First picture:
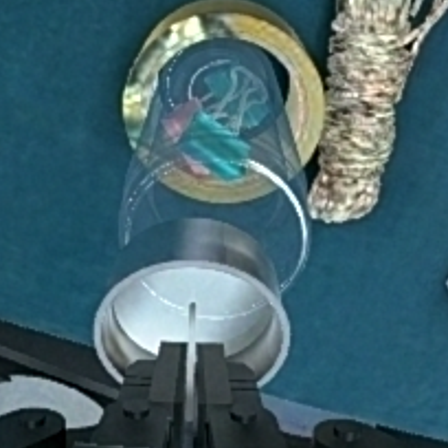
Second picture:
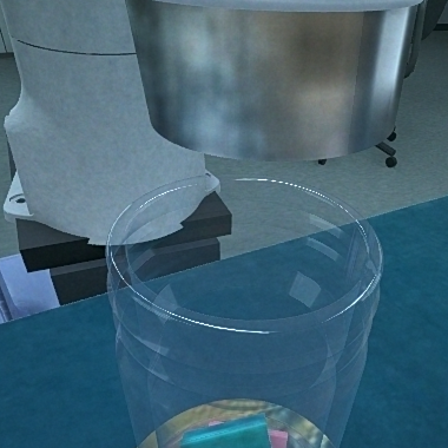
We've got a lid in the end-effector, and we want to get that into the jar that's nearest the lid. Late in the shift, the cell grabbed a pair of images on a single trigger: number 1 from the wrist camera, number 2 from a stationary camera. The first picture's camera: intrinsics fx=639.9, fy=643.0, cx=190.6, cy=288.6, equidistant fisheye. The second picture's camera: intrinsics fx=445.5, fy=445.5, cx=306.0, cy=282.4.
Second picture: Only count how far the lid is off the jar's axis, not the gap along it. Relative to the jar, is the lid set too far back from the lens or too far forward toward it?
Too far back from the lens, 4 mm.
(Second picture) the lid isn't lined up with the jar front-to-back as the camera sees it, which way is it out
back, away from the camera
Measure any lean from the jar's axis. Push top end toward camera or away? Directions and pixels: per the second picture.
toward
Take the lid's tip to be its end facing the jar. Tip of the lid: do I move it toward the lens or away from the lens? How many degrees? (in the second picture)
Away from the lens, 2°
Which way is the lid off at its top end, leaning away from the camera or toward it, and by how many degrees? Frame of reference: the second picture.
Away from the camera, 2°
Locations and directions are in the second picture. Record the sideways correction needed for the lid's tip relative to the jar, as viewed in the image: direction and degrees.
Left, 4°
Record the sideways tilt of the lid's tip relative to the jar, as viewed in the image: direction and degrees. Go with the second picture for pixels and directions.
Right, 4°
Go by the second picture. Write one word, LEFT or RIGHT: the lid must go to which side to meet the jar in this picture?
LEFT
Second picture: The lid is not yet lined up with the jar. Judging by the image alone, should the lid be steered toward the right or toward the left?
Toward the left
